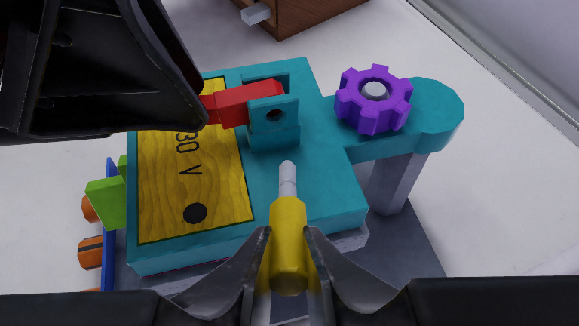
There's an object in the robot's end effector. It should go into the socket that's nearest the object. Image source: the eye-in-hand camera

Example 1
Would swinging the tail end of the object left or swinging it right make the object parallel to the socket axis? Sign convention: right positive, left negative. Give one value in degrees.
8

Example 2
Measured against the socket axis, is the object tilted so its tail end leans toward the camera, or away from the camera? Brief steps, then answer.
If it were straight, the object would be seen about 56° from end-on
It's seen about 34° from end-on
Its tail end leans 56 - 34 = 22° toward the camera, so its leading end points away from the camera
Final answer: toward

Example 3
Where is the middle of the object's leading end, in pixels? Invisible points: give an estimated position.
(287, 164)

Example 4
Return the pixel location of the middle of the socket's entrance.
(275, 117)

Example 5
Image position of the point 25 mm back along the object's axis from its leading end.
(287, 195)

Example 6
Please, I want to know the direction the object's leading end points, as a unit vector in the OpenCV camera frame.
[-0.01, -0.56, 0.83]

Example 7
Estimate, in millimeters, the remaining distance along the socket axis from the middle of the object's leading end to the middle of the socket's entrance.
33.1 mm

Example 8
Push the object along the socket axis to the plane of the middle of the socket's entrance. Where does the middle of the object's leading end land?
(274, 116)
